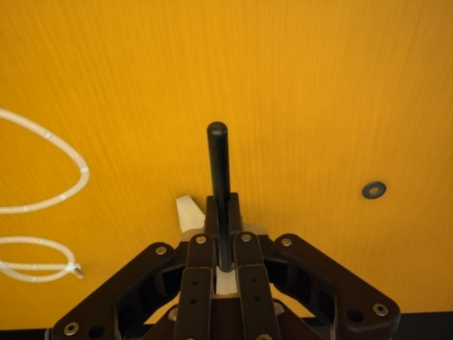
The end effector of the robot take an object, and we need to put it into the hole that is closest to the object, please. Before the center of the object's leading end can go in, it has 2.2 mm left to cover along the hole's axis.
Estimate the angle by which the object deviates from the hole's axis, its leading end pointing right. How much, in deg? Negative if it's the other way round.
1

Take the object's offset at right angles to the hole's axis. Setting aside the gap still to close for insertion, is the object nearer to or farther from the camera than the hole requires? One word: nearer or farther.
nearer

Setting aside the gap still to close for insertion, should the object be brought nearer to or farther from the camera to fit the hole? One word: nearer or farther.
farther

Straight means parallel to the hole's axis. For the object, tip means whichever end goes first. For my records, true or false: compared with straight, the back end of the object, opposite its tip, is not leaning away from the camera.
True

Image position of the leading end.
[226, 264]

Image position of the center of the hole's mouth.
[226, 264]

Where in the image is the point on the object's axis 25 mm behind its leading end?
[225, 244]

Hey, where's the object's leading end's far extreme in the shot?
[226, 259]

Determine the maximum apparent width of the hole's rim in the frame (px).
18

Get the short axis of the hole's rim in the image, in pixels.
15

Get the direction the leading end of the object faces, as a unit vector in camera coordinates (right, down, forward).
[0.04, 0.71, 0.70]

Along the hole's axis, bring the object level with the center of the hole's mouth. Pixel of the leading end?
[226, 266]
